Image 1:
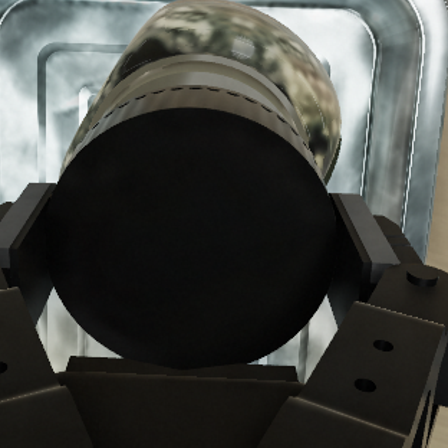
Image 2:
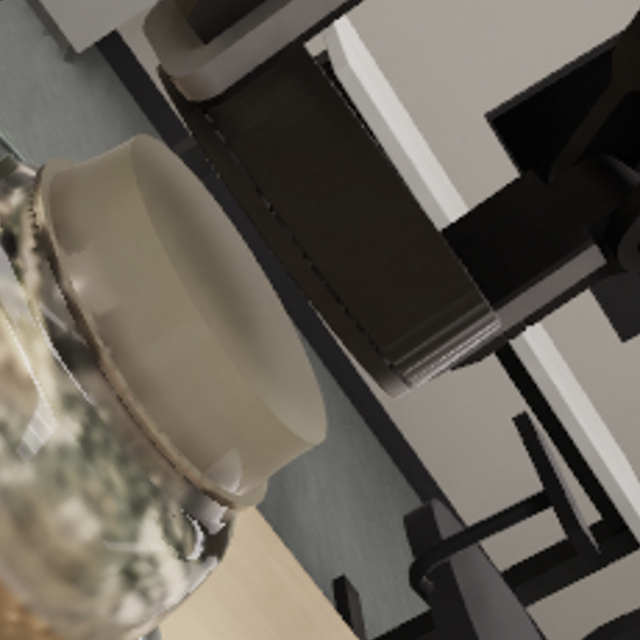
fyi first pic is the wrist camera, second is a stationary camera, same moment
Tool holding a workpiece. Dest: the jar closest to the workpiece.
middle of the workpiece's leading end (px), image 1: (192, 214)
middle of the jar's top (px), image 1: (194, 181)
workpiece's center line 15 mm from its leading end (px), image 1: (190, 242)
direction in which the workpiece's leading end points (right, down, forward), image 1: [0.05, -0.33, 0.94]
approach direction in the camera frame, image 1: [0.05, -0.21, 0.98]
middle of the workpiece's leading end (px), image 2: (277, 231)
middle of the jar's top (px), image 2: (232, 285)
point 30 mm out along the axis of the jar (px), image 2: (400, 183)
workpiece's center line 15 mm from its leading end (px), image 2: (356, 175)
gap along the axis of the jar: 10 mm
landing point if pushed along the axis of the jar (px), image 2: (226, 263)
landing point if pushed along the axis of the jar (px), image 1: (193, 203)
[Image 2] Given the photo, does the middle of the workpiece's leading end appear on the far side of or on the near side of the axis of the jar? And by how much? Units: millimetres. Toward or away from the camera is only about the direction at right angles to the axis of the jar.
far side, 4 mm
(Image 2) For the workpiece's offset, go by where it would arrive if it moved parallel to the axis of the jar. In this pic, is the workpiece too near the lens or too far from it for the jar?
Too far
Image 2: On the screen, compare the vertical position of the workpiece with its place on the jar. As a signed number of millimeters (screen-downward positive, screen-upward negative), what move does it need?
+3 mm
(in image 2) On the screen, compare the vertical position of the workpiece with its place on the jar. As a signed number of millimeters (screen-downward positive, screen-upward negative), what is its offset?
-3 mm
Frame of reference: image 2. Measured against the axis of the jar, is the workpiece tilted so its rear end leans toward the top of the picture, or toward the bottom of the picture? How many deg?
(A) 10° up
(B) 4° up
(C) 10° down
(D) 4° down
B
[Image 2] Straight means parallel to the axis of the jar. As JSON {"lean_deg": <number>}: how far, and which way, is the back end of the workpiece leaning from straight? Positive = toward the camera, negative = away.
{"lean_deg": -5}
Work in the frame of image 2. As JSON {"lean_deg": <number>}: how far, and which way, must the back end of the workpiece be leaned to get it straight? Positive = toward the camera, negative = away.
{"lean_deg": 5}
